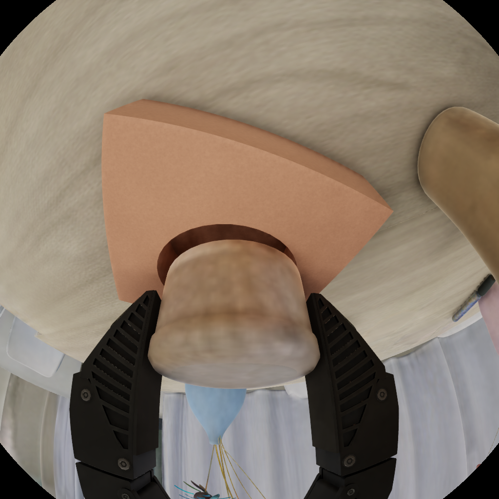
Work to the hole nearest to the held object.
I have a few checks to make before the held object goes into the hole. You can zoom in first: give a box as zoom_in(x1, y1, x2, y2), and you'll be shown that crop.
zoom_in(80, 140, 340, 400)
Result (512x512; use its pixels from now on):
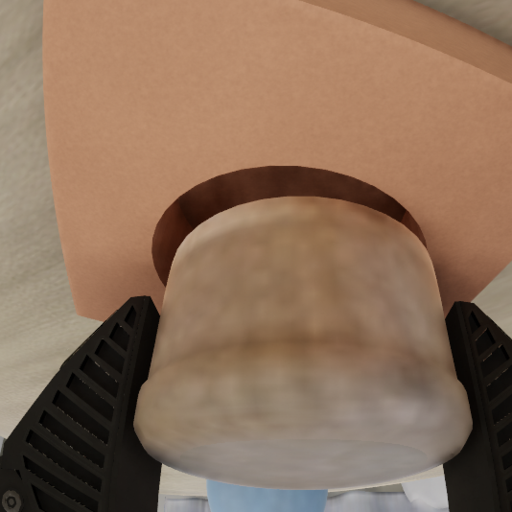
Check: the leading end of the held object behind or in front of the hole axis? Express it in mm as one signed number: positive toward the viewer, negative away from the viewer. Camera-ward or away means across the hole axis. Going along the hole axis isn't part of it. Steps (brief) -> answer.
Leading end at (302, 291), hole at (288, 275)
Gap along the axis ≈ 2.1 mm
Pushed straight in, it lands at (302, 284)
Its miss has a component of 9.0 px away from the viewer
Scale that way ≈ 2.41 px/mm
Offset = 9.0 / 2.41 = 3.7 mm
=> -3.7
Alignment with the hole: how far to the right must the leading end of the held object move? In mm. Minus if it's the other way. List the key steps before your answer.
Leading end at (302, 291), hole at (288, 275)
Gap along the axis ≈ 2.1 mm
Pushed straight in, it lands at (302, 284)
Its miss has a component of 14.0 px to the right
Scale that way ≈ 4.08 px/mm
Offset = 14.0 / 4.08 = 3.4 mm
=> -3.4
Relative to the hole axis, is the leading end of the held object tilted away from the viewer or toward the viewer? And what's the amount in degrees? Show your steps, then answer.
If it were straight, the held object would be seen about 55° from end-on
It's seen about 54° from end-on
Its back end leans 55 - 54 = 1° toward the viewer, so its leading end points away from the viewer
=> away, 1°
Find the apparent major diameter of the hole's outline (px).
276 px
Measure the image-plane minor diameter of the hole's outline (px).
174 px
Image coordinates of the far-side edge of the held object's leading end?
(299, 352)
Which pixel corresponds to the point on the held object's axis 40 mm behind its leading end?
(303, 452)
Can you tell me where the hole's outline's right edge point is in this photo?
(423, 277)
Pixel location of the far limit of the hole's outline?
(288, 340)
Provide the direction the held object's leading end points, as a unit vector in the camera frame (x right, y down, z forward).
[-0.04, -0.70, 0.72]
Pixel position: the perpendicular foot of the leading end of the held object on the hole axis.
(288, 282)
